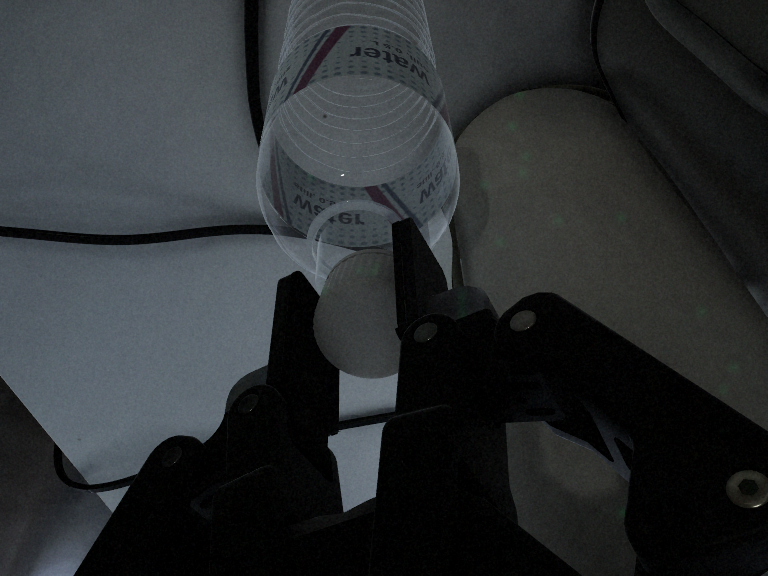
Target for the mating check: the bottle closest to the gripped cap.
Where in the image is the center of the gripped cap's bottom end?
(376, 298)
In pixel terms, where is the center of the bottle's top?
(357, 283)
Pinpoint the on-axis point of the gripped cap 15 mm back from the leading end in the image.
(370, 325)
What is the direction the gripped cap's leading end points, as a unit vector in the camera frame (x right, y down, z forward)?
[0.09, -0.41, 0.91]
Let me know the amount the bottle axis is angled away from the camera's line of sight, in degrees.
40°
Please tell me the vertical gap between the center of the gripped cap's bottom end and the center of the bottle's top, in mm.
5.9 mm
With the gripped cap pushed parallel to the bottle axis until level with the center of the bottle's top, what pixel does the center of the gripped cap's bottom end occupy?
(375, 283)
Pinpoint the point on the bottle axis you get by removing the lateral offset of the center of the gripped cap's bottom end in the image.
(357, 298)
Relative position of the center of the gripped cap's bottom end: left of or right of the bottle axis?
Right
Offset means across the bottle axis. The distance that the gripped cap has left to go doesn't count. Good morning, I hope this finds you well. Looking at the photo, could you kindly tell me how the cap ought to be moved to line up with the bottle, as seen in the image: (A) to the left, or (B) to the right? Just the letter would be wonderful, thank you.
A
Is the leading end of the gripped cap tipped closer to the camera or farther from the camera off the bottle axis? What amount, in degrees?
Farther, 16°
